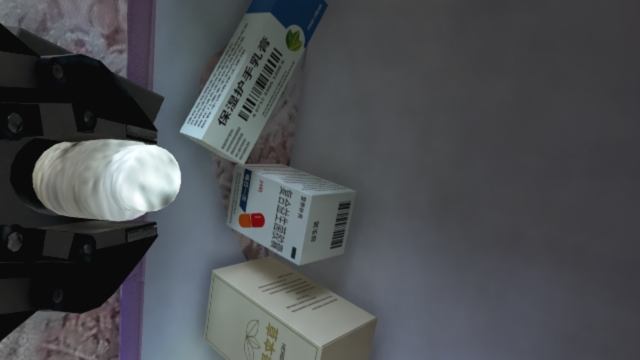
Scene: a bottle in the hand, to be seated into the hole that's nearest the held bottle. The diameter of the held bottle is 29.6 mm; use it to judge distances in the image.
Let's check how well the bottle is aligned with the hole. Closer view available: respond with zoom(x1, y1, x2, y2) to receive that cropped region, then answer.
zoom(0, 80, 250, 330)
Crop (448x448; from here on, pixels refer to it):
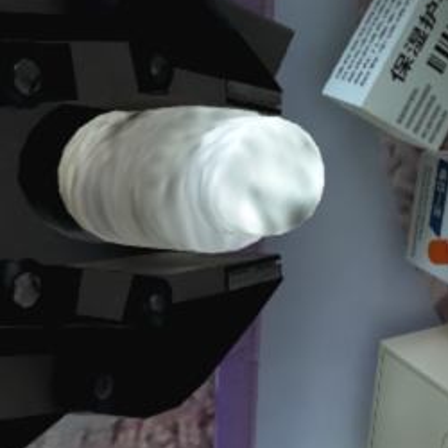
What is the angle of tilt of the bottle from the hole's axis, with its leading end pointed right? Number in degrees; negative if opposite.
-14
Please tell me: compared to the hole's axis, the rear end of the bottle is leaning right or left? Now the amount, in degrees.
14 deg right
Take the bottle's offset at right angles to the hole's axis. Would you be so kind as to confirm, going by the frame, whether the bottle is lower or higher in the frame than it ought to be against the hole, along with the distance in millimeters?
Lower, 0.9 mm
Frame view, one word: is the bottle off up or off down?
down
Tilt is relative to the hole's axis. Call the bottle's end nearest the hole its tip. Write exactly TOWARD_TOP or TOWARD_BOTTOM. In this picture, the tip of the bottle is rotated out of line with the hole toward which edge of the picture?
TOWARD_BOTTOM
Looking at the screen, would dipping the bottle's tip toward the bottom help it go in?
No
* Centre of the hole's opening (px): (114, 168)
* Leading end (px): (128, 177)
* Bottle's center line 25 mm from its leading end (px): (188, 176)
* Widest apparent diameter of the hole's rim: 179 px
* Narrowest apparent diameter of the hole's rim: 150 px
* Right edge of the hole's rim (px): (196, 151)
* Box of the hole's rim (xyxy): [18, 91, 197, 242]
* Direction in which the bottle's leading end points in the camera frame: [-0.82, 0.00, 0.57]
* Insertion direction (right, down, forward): [-0.69, -0.26, 0.68]
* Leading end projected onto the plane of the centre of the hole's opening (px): (122, 170)
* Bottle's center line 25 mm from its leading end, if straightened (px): (164, 209)
